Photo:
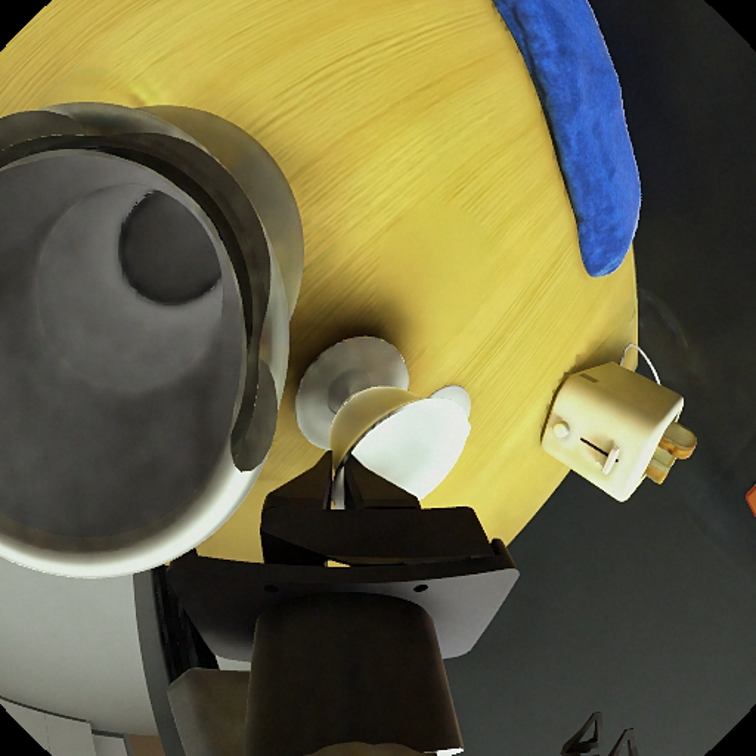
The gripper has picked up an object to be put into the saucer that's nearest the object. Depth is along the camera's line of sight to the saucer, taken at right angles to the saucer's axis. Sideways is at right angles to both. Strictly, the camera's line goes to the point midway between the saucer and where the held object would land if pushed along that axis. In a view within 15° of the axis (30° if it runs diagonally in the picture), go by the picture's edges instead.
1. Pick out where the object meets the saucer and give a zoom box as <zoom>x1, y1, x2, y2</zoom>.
<zoom>230, 310, 490, 570</zoom>
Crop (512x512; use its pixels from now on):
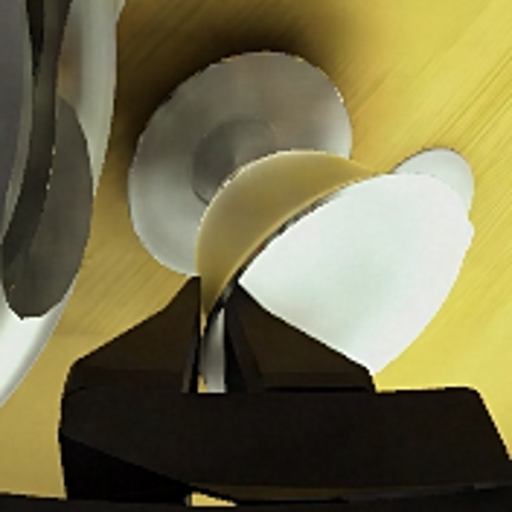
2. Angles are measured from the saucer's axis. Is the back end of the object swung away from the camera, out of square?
Yes
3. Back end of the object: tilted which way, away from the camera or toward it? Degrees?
Away from the camera, 5°
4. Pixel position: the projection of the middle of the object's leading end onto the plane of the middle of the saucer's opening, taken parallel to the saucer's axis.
(223, 168)
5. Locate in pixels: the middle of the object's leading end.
(258, 204)
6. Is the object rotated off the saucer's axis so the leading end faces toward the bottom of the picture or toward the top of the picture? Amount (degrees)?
4° up
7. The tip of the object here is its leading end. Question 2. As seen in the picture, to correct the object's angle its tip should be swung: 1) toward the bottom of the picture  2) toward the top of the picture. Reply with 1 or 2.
1
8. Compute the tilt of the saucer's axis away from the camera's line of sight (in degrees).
39
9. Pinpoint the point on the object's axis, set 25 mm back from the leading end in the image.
(296, 250)
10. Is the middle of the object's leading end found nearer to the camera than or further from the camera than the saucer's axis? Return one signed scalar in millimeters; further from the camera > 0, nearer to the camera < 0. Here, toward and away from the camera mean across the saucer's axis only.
-9.9
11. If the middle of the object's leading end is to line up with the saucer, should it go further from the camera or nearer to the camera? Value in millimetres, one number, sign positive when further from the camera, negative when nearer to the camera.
9.9
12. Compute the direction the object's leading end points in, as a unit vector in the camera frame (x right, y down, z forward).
[-0.50, -0.48, 0.72]
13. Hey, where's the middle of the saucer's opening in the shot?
(248, 173)
